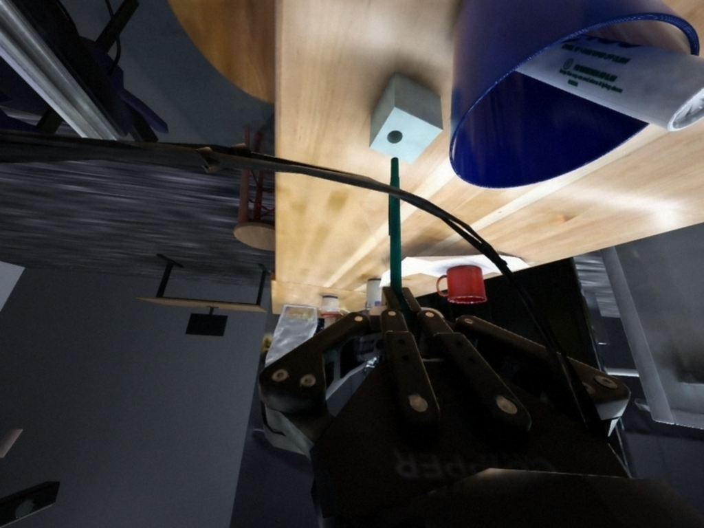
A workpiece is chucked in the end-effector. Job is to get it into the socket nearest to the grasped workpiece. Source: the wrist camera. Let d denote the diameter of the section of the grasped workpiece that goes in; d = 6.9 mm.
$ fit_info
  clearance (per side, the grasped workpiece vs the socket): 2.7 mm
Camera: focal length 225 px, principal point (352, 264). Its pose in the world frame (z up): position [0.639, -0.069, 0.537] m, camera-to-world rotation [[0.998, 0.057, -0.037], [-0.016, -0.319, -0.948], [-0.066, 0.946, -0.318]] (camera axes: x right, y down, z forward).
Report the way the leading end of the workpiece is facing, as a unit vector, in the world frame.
[-0.04, 0.17, -0.99]
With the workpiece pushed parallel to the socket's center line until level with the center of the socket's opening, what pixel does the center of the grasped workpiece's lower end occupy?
(394, 138)
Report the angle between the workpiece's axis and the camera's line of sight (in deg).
56 degrees
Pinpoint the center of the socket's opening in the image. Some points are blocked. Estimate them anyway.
(394, 137)
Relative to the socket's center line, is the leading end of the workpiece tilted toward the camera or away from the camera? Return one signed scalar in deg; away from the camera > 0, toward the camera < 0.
-10
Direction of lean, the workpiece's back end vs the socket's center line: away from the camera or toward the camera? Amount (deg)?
away, 10 degrees
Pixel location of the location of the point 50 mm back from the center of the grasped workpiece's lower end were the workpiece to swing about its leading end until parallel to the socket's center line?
(394, 215)
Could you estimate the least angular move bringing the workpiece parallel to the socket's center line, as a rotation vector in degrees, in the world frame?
[-10, -2, 0]
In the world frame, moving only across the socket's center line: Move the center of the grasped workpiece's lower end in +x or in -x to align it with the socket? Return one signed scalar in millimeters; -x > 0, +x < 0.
0.3
